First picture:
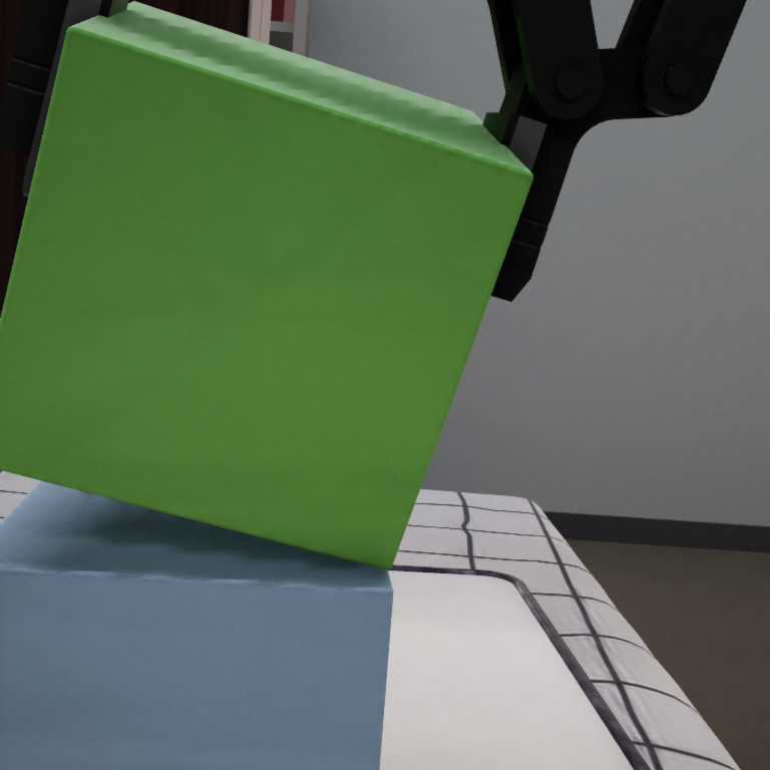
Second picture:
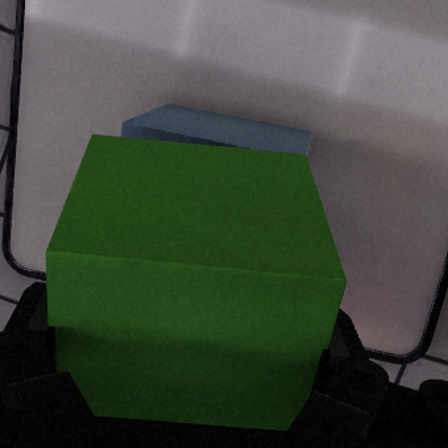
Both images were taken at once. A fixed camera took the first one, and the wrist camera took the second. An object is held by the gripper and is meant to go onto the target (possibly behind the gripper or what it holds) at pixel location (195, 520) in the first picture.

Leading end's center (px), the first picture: (201, 439)
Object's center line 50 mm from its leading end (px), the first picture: (274, 190)
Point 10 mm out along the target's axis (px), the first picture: (198, 468)
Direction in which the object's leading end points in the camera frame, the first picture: [-0.31, 0.90, 0.31]
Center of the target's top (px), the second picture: (196, 229)
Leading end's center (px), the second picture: (190, 232)
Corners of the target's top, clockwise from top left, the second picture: (121, 120), (309, 158), (268, 333), (99, 291)
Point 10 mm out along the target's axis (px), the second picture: (191, 237)
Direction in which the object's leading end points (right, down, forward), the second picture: [0.02, -0.52, 0.85]
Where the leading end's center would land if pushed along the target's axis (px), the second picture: (198, 220)
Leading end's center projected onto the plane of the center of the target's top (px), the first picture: (196, 515)
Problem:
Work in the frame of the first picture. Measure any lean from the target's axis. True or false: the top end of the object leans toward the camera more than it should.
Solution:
True
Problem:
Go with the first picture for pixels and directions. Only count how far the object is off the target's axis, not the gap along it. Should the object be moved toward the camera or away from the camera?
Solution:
toward the camera
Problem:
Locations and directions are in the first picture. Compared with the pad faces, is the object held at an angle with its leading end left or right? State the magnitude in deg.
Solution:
0°
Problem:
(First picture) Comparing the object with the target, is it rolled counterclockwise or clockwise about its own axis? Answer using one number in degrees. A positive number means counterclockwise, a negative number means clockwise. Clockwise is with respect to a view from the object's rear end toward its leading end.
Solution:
+3
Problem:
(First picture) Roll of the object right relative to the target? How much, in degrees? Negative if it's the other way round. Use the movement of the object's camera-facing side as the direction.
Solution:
+3
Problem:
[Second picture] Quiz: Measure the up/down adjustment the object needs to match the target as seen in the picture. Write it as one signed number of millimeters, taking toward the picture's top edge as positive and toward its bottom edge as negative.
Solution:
-4 mm
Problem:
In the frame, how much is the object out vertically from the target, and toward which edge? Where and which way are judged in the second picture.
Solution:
4 mm, toward the top edge
